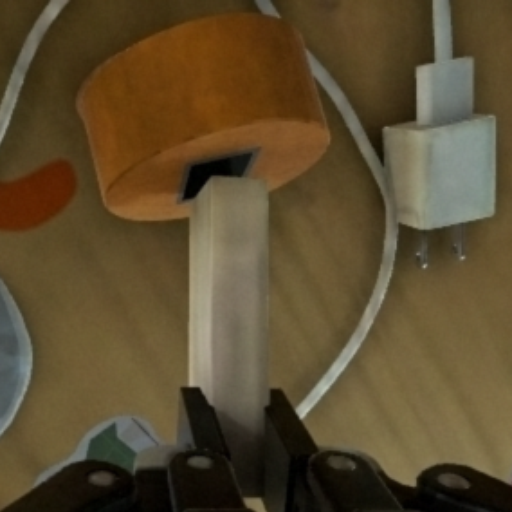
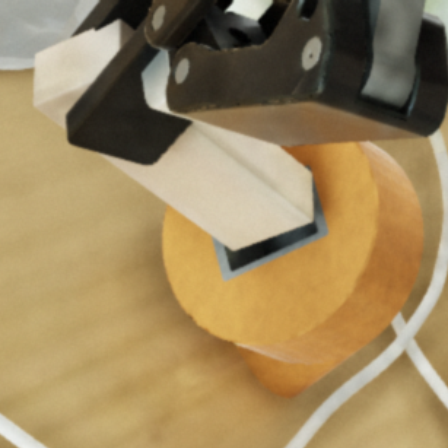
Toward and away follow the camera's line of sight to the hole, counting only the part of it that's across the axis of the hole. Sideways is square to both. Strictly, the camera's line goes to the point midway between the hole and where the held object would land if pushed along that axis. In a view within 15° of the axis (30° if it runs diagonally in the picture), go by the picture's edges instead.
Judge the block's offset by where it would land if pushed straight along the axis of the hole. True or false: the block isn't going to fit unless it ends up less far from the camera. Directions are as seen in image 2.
False

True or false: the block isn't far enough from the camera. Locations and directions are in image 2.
True

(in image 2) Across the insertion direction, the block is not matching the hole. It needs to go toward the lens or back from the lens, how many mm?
Back from the lens, 3.9 mm.

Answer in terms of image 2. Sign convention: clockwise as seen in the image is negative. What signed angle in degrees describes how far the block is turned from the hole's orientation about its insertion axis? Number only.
-7

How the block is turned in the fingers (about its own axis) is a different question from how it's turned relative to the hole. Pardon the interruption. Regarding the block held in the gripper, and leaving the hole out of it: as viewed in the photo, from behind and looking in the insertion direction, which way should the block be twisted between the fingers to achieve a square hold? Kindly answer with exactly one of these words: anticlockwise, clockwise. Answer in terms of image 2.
anticlockwise

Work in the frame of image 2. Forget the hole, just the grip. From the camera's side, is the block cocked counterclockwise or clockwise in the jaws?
clockwise

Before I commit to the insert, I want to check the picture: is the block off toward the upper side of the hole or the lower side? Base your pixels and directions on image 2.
It's off toward the upper side in the picture.

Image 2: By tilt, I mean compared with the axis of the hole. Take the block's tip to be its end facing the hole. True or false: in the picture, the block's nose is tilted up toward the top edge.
False

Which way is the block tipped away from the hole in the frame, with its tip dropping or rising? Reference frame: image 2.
dropping

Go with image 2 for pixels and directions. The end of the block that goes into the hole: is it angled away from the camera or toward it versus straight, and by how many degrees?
Toward the camera, 12°
